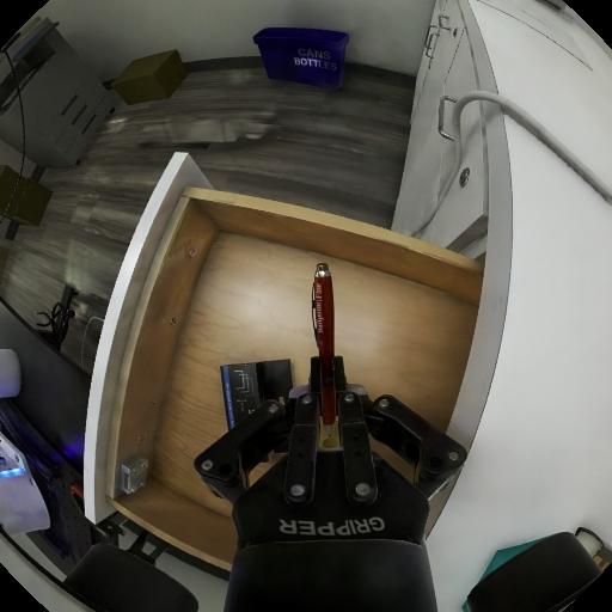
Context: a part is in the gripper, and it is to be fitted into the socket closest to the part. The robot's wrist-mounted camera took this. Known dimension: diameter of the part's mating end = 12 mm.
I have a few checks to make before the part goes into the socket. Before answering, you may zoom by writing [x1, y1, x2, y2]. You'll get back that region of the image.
[270, 360, 390, 480]
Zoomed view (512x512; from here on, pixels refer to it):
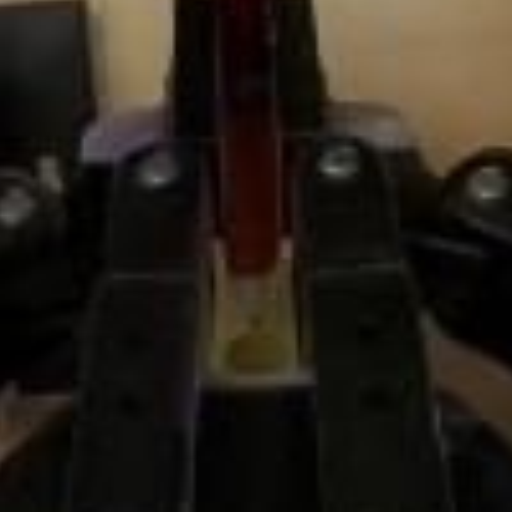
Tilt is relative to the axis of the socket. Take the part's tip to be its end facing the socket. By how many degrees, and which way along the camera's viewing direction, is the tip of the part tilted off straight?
13.6° toward the camera
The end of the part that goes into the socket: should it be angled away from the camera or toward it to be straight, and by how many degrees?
Away from the camera, 13.6°
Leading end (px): (254, 324)
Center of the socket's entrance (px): (257, 358)
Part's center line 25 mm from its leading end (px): (251, 218)
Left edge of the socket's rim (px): (221, 360)
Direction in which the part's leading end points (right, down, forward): [0.06, 0.97, 0.22]
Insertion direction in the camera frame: [0.09, 0.89, 0.44]
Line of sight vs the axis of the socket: 34.9 deg
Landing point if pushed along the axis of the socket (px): (256, 350)
